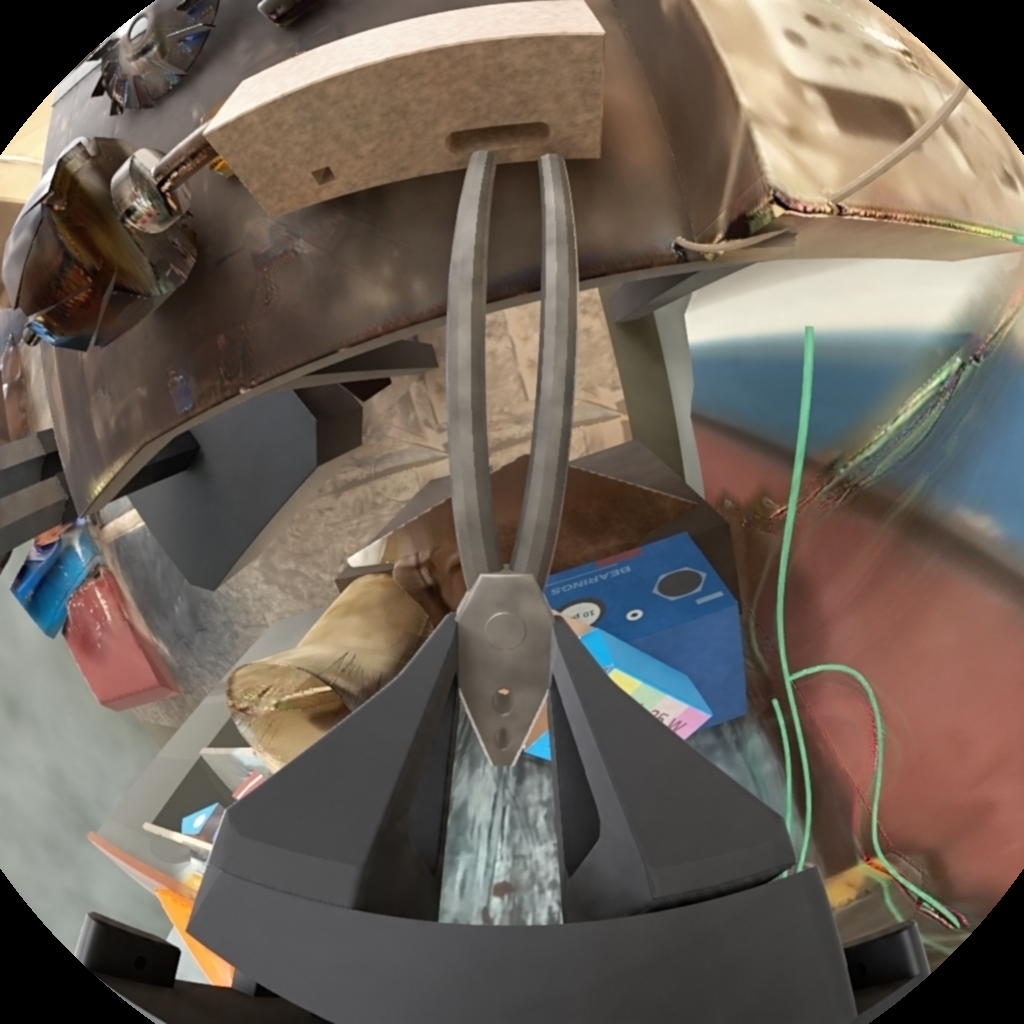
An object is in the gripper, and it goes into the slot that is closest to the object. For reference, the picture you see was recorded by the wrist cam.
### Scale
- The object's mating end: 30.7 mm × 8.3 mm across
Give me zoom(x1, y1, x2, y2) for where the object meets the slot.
zoom(230, 10, 760, 540)
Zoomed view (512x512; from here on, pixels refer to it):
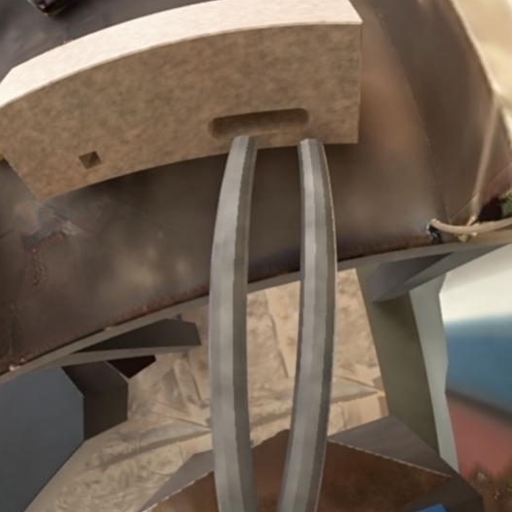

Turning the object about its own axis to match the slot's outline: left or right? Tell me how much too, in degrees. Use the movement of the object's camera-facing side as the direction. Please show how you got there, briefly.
Across its leading end, its midline runs from [232, 141] to [323, 145]
Matched to the slot, that would run from [233, 145] to [323, 142]
So it's rolled about 8° right
=> Left, 8 degrees

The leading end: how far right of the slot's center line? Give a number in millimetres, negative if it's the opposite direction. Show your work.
Leading end at [277, 142], slot at [259, 123]
Gap along the axis ≈ 11.4 mm
Pushed straight in, it lands at [276, 122]
Its miss has a component of 16.7 px right
Scale that way ≈ 3.4 px/mm
Offset = 16.7 / 3.4 = 4.9 mm
=> 4.9

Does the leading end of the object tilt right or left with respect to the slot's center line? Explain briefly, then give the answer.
Leading end at [277, 142]
50 mm back along its center line: [272, 298]
If it were straight, that would be at [287, 273]
The difference has a component of 15.5 px left
At about 4.35 px/mm, that's 15.5 / 4.35 = 3.6 mm
Its back end leans asin(3.6 / 50) = 4° that way, so its leading end points right
=> Right

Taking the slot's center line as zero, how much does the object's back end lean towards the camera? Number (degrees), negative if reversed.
-15

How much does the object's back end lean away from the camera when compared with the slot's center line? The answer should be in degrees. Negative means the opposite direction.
15
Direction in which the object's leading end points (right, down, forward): [0.03, -0.99, -0.13]
